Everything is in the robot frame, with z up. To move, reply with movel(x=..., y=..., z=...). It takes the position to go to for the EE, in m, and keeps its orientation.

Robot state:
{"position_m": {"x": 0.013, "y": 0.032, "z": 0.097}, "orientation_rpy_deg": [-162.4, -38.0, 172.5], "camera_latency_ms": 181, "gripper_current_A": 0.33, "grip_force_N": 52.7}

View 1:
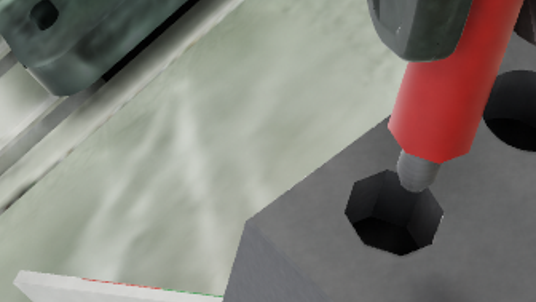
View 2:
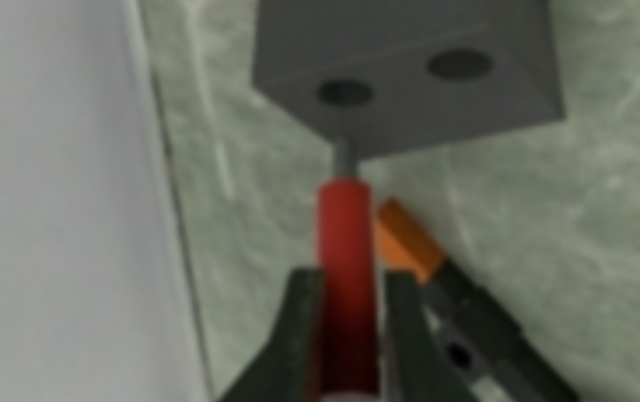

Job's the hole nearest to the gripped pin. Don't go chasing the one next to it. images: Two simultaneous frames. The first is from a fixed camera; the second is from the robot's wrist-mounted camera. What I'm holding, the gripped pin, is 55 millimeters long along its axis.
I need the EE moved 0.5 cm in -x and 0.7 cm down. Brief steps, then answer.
Now at {"x": 0.013, "y": 0.032, "z": 0.097}
Move by {"x": -0.005, "y": 0.000, "z": -0.007}
x: 0.013 - 0.005 = 0.008
y: 0.032 + 0.000 = 0.032
z: 0.097 - 0.007 = 0.090
Final answer: movel(x=0.008, y=0.032, z=0.090)
